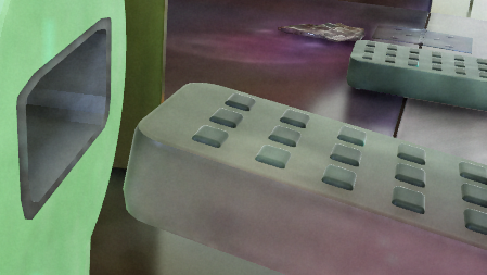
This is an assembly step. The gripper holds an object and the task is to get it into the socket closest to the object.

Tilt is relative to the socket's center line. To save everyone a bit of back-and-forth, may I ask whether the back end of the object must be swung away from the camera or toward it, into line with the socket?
Away

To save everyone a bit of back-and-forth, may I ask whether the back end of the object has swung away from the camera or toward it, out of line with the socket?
Toward

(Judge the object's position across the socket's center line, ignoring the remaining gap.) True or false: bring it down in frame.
False

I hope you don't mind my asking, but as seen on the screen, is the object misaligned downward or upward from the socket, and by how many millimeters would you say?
Downward, 4.4 mm

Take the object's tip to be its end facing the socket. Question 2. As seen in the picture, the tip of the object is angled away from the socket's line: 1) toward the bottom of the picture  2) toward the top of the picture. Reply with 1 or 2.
2

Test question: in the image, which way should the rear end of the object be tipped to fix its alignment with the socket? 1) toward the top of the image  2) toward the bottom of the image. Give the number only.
1

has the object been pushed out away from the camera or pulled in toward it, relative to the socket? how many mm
pushed out away from the camera, 1.5 mm
